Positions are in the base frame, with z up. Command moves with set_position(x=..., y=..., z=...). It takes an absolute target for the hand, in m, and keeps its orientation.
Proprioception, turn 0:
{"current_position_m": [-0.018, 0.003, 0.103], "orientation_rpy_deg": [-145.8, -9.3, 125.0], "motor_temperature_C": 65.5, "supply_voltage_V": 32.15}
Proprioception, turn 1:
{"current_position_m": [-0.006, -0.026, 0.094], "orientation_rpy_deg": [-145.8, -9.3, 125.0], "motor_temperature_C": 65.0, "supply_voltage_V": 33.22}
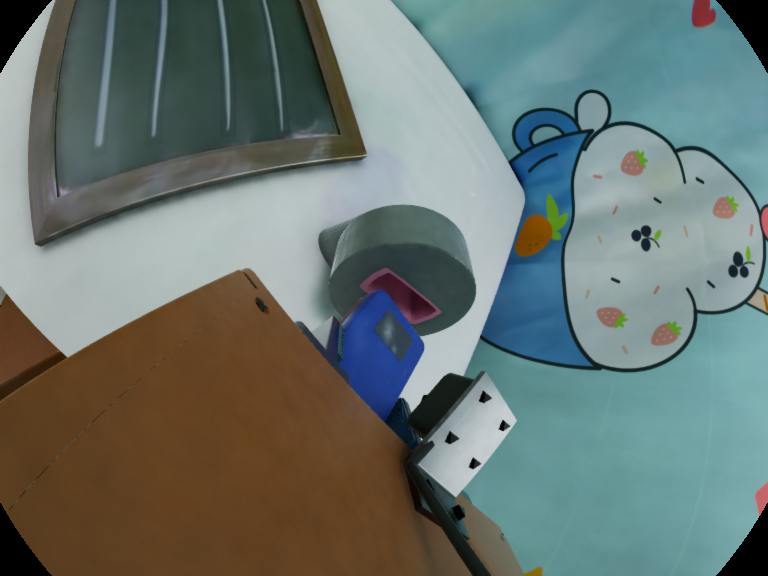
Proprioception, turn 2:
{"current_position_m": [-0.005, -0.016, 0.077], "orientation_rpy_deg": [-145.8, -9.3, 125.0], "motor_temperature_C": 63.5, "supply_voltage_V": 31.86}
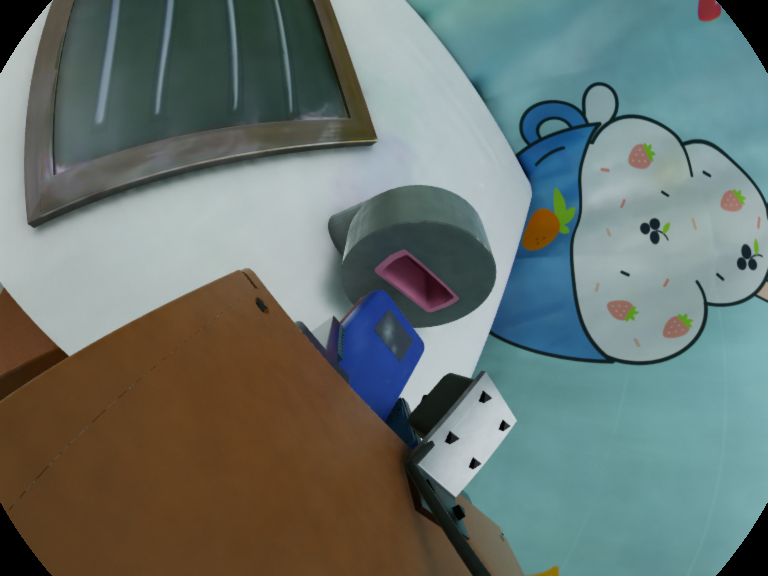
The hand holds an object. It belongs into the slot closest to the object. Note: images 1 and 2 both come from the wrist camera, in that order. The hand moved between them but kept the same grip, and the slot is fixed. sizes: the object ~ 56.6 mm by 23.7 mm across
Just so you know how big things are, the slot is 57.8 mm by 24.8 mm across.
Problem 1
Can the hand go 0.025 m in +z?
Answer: set_position(x=-0.005, y=-0.016, z=0.102)
